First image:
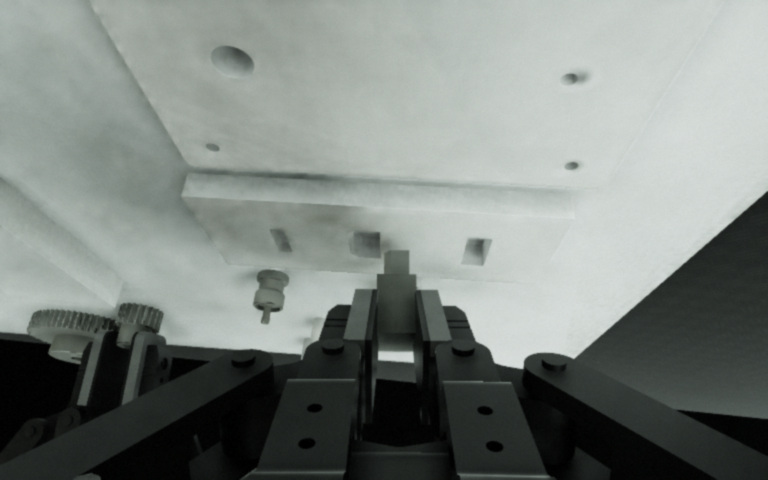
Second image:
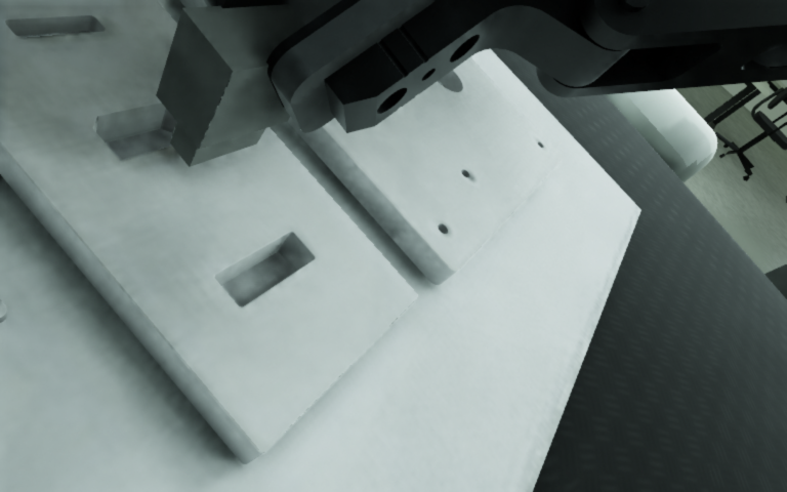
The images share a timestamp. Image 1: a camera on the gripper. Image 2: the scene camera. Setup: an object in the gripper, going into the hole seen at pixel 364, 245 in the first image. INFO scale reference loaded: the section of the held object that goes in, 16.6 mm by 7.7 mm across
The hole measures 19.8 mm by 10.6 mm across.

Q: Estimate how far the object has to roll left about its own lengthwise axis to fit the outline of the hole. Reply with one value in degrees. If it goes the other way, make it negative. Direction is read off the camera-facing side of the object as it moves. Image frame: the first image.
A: 0

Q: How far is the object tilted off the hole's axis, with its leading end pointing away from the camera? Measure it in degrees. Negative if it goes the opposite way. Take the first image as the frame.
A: 0

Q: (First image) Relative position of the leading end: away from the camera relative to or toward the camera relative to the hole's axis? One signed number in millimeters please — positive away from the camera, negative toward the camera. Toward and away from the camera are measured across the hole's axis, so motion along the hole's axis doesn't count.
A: -4.9

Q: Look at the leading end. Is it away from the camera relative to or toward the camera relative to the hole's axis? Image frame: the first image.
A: toward

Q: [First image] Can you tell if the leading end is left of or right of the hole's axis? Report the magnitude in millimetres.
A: right, 10.9 mm

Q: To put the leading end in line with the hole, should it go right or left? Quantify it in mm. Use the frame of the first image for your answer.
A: left, 10.9 mm

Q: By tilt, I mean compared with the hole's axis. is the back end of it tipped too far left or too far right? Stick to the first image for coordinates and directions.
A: right

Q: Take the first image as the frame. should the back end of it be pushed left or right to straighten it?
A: left

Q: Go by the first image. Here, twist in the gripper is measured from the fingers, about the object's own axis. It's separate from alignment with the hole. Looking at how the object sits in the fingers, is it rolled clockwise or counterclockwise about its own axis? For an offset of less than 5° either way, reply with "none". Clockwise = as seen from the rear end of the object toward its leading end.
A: none
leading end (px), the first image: [396, 261]
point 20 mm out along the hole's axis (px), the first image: [358, 301]
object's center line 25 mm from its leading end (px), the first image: [396, 337]
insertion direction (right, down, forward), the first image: [0.08, -0.89, 0.45]
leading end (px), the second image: [213, 139]
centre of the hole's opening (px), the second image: [151, 127]
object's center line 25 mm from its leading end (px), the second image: [259, 41]
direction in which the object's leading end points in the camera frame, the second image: [-0.56, 0.47, 0.68]
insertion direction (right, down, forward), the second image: [-0.53, 0.52, 0.67]
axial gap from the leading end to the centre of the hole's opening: 7.0 mm
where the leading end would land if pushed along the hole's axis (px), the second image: [204, 162]
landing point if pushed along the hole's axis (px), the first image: [398, 241]

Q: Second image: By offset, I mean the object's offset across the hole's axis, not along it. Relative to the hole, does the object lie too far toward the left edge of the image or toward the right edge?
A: It lies too far toward the right edge.

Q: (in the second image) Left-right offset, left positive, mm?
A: -11.1 mm
